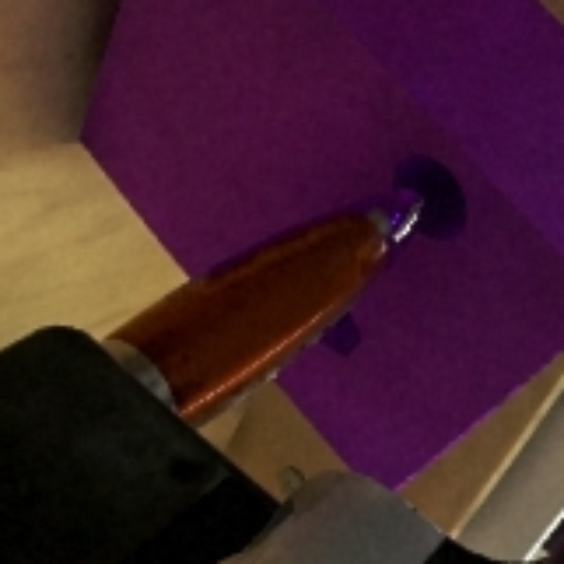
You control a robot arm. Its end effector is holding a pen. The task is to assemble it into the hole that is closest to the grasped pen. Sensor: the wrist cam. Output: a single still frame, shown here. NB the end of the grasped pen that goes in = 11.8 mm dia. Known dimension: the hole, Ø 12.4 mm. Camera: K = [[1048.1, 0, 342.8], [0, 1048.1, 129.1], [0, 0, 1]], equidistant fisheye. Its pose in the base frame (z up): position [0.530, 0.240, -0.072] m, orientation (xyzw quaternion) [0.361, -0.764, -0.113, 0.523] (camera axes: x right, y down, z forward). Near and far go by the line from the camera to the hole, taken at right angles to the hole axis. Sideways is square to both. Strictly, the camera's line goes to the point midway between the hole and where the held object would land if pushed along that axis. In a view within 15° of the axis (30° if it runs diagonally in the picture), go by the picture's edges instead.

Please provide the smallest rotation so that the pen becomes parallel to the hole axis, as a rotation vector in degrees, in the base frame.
[-4, 3, 9]
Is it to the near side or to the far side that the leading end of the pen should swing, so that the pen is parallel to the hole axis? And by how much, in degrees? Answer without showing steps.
Near side, 10.3 deg
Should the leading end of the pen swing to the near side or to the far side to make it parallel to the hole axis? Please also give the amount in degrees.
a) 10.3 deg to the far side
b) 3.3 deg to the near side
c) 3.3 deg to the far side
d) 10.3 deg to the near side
d
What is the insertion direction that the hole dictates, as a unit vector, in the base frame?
[-0.55, -0.83, 0.00]
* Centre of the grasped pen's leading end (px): [415, 203]
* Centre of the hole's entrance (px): [429, 198]
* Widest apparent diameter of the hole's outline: 93 px
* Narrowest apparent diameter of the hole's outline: 64 px
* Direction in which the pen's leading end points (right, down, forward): [0.55, -0.28, 0.78]
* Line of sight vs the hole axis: 46.6 deg
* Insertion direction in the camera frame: [0.66, -0.35, 0.66]
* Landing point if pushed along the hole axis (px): [425, 197]
